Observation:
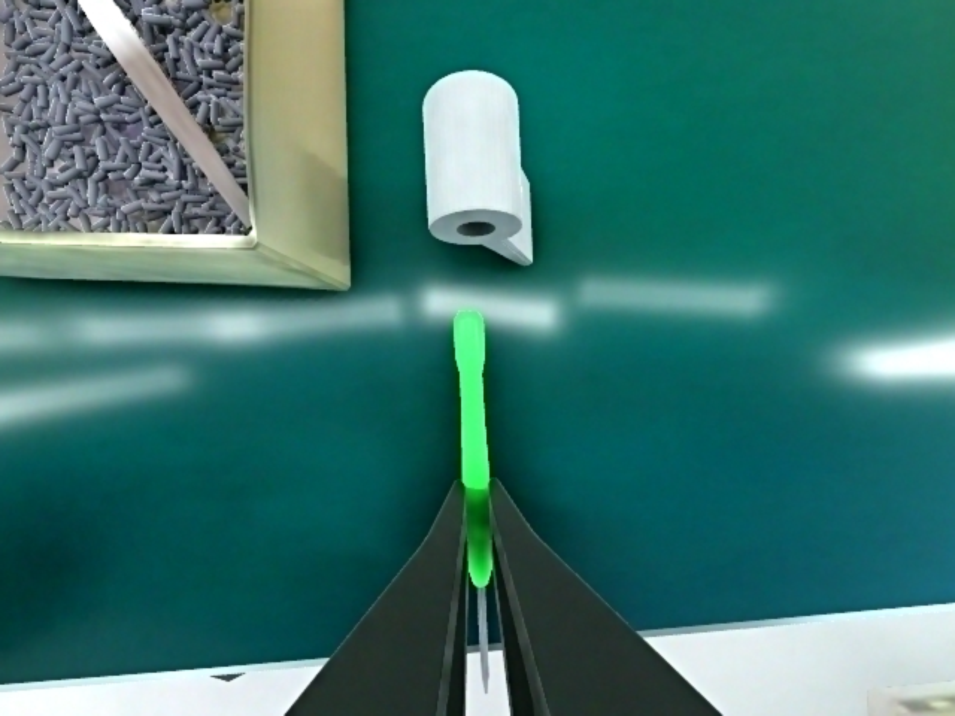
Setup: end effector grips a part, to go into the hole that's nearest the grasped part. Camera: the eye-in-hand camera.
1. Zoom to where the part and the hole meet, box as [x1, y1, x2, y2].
[300, 120, 580, 400]
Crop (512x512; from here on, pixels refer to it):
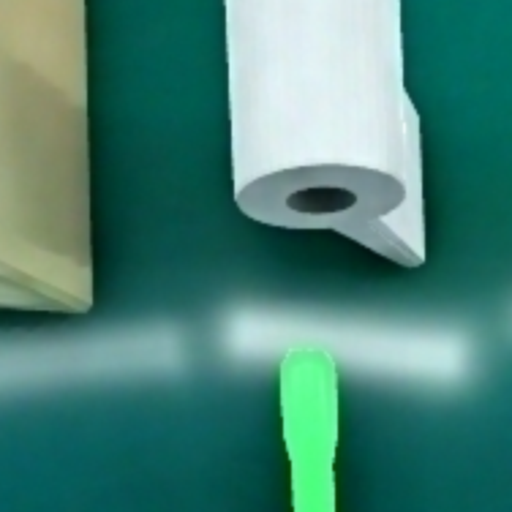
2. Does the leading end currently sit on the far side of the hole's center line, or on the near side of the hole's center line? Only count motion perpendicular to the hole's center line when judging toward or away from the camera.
far side
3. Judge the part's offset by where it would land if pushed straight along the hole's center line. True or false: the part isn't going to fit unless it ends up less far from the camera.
True
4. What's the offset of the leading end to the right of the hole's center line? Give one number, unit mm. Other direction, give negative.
-3.0
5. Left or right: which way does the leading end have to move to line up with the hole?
right
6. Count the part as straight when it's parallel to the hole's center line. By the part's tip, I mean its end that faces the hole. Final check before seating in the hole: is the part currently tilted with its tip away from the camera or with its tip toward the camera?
It is tilted with its tip 8° toward the camera.
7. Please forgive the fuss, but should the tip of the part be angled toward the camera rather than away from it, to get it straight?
No
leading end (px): (306, 349)
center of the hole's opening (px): (321, 201)
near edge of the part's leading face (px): (306, 349)
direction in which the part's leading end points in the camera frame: [-0.04, -0.99, -0.16]
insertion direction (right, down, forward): [-0.05, -1.00, -0.02]
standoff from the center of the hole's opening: 17.7 mm
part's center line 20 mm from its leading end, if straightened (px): (312, 477)
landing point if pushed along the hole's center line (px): (301, 235)
